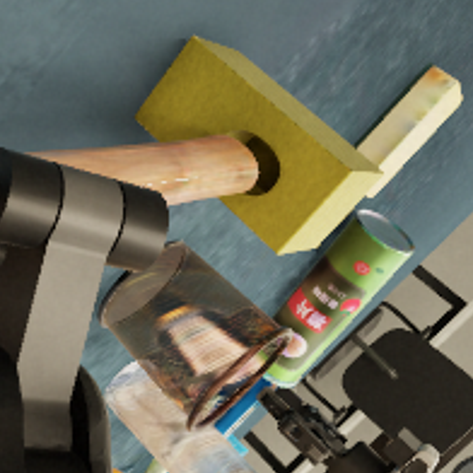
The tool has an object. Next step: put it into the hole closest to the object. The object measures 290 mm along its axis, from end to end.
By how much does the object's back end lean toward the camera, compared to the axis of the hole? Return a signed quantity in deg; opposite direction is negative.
-1
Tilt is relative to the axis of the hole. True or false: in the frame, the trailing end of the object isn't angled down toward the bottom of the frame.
False
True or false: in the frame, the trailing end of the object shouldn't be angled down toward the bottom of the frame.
True
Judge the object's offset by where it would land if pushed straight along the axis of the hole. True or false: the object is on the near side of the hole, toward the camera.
False
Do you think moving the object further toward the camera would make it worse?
No
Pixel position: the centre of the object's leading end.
(230, 163)
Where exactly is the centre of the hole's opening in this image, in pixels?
(246, 162)
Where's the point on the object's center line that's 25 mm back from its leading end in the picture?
(204, 167)
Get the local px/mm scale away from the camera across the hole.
2.1
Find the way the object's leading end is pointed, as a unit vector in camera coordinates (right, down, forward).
[0.62, -0.14, 0.77]
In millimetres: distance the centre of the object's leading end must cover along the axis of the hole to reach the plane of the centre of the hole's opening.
Unclear at this size: about 0 to 25 mm. A closer look would settle it.
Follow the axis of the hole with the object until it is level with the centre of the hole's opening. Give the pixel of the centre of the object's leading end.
(237, 163)
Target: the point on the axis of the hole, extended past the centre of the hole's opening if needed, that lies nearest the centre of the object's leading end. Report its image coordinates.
(239, 162)
